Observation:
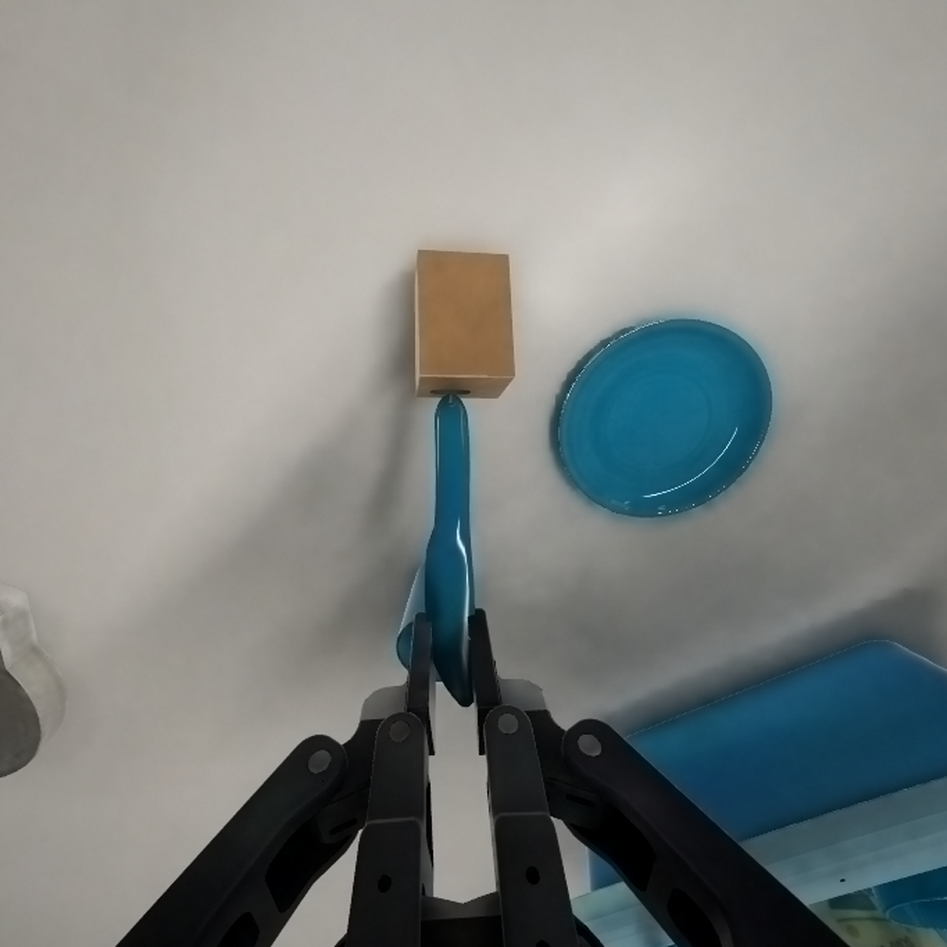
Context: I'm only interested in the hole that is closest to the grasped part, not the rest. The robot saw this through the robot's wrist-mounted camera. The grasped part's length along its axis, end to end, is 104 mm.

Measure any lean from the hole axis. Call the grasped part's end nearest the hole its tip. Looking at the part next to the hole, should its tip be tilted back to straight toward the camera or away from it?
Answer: Its tip should be tilted back away from the camera.
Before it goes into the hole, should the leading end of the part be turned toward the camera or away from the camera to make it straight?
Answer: away
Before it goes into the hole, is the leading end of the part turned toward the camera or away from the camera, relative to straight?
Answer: toward
